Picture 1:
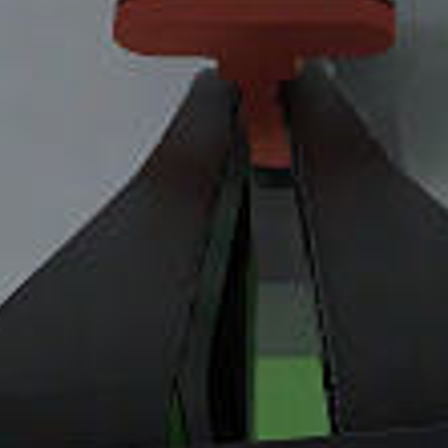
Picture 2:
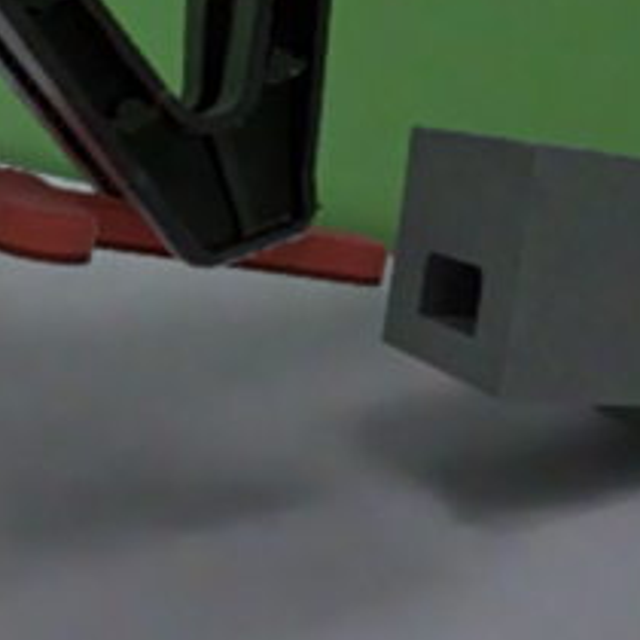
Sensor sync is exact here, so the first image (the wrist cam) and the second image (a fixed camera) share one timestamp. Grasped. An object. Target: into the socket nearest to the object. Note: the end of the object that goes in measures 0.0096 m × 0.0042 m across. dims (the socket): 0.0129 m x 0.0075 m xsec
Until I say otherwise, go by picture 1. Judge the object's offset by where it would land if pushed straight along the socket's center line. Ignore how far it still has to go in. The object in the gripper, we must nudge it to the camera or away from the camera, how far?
Away from the camera, 2.6 mm.

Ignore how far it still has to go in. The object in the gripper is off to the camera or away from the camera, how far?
To the camera, 2.6 mm.

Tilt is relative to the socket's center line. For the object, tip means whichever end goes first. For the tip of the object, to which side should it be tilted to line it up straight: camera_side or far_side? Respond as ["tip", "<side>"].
["tip", "camera_side"]

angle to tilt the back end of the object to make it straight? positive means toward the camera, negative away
-3°

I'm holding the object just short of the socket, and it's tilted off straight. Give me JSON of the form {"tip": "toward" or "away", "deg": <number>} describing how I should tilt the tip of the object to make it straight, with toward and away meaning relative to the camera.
{"tip": "toward", "deg": 3}

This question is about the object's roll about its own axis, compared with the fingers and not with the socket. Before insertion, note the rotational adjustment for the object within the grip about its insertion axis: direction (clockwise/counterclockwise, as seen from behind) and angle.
Counterclockwise, 7°

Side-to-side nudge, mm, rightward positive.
2.7 mm
